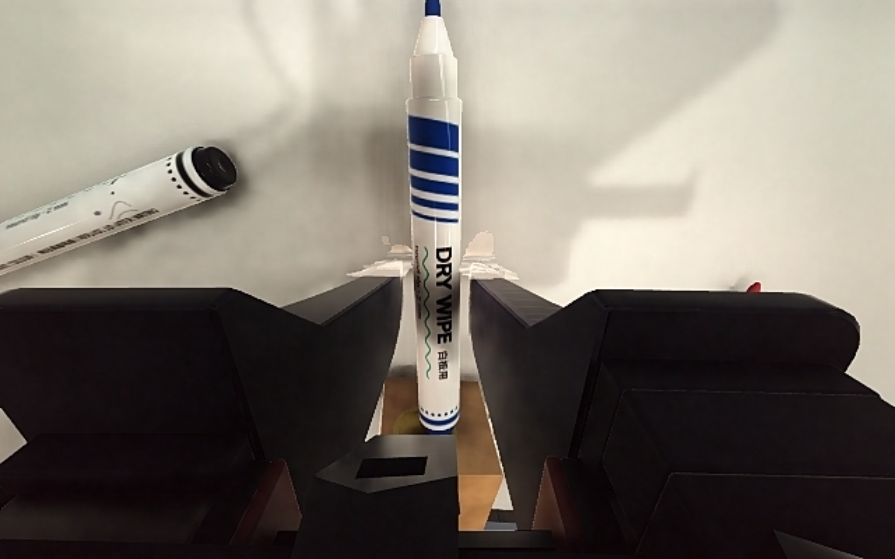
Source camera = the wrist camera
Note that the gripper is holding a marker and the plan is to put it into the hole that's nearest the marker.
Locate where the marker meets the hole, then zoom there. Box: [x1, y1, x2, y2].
[310, 270, 540, 500]
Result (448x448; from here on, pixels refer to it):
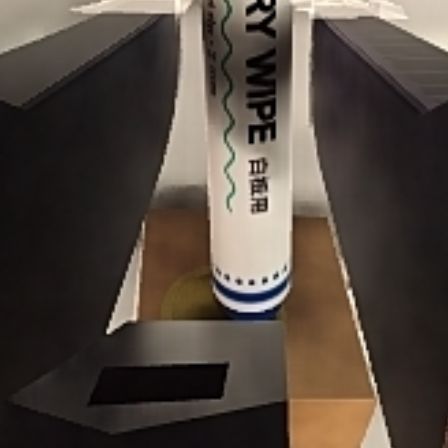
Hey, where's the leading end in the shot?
(251, 300)
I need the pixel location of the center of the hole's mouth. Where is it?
(224, 314)
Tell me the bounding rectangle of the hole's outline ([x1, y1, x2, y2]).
[171, 272, 276, 363]
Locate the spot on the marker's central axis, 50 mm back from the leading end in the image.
(248, 76)
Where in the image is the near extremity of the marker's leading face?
(246, 325)
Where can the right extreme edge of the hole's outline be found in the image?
(276, 327)
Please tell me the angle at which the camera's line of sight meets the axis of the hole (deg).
40 deg
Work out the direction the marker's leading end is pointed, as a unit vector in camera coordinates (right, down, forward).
[0.00, 0.93, 0.37]
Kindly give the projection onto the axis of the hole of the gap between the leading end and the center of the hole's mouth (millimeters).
4 mm
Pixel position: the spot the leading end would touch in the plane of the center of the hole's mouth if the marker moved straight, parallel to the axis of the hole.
(248, 315)
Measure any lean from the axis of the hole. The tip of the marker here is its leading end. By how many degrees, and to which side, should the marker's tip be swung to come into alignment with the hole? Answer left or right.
11 degrees, left
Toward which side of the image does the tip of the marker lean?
Right
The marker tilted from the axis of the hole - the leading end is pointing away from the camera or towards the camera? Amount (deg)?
Towards, 3 deg
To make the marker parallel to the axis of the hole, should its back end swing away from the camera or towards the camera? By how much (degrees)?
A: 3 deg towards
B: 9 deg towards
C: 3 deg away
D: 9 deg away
A
